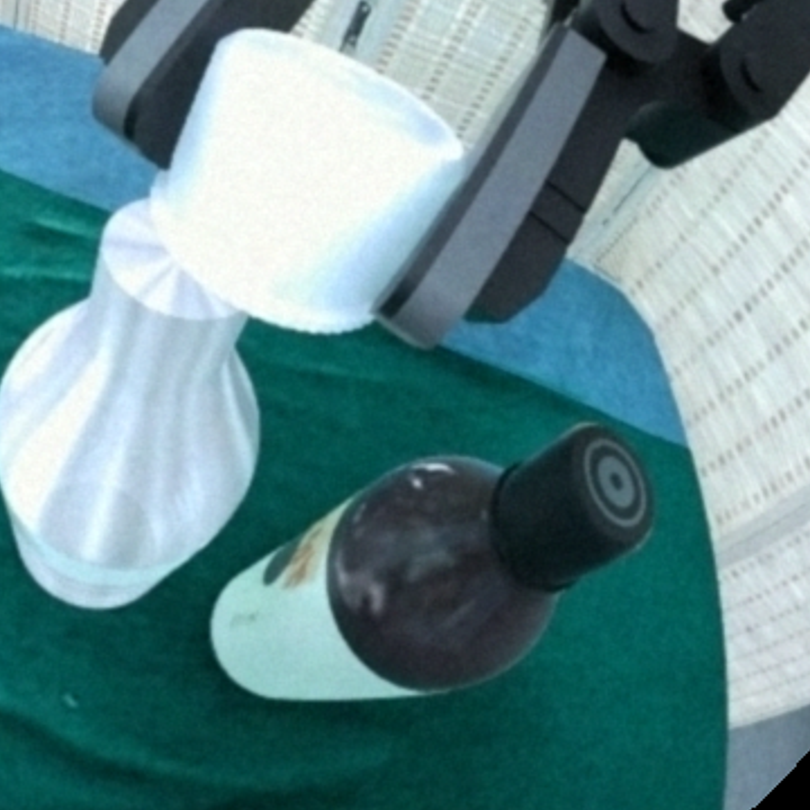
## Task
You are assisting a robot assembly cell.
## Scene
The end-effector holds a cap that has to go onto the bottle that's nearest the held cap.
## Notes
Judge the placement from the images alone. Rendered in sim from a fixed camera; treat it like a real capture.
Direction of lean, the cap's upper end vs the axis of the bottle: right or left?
Right

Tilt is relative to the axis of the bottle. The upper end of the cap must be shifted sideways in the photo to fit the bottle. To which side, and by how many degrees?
Left, 2°

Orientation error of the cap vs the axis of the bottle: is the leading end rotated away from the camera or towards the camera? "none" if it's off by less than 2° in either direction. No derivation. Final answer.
Towards

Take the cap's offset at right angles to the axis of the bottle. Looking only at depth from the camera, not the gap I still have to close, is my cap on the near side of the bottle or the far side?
It's on the near side.

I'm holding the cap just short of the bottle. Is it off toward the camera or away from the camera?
It's off toward the camera.
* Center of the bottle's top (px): (185, 251)
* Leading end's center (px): (276, 231)
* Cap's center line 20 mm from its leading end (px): (345, 100)

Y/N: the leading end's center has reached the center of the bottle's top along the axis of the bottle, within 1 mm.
No
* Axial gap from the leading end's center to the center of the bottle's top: 13.5 mm
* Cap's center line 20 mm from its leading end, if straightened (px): (338, 104)
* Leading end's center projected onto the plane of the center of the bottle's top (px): (245, 295)
